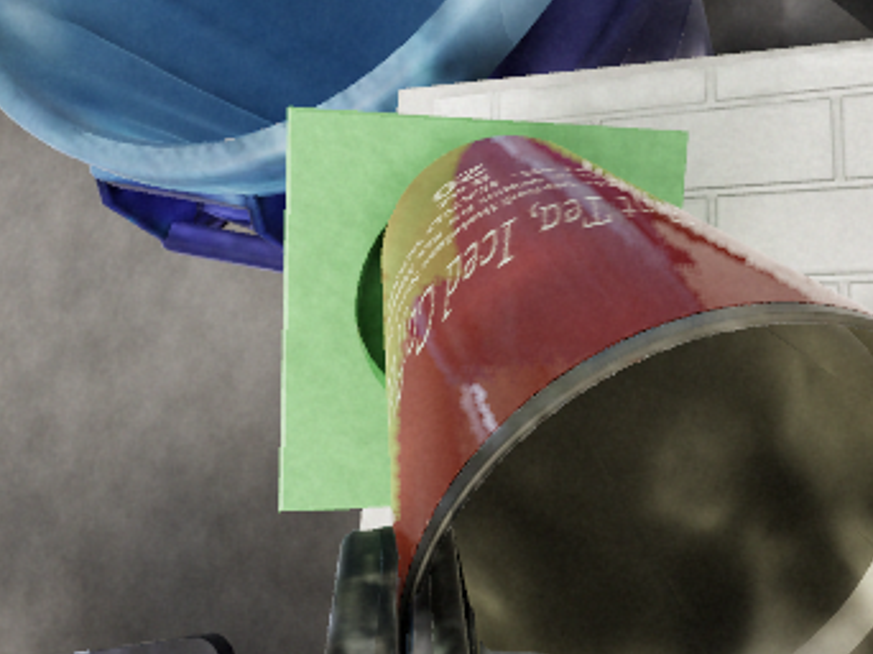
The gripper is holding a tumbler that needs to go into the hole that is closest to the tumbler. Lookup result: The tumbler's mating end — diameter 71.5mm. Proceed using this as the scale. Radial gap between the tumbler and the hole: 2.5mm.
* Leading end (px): [504, 254]
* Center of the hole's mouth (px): [488, 306]
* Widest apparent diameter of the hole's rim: 262 px
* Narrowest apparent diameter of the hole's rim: 250 px
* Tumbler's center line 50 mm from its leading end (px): [550, 328]
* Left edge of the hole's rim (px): [355, 312]
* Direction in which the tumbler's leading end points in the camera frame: [-0.21, -0.33, 0.92]
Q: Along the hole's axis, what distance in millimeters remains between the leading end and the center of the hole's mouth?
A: Unclear from this far: probably 0 to 18 mm. A closer look would help.
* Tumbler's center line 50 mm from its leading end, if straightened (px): [549, 285]
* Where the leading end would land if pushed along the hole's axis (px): [499, 251]
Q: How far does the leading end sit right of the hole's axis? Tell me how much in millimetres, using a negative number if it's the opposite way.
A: +3.4
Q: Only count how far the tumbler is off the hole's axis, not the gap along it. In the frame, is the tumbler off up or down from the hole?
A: up
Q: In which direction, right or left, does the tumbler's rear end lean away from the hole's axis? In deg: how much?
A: Right, 1 deg
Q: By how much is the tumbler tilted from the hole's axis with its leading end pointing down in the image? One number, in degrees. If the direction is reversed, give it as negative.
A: -11
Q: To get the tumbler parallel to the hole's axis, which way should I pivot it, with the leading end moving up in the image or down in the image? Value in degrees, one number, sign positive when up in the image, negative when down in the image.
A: -11
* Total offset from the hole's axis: 16.6 mm
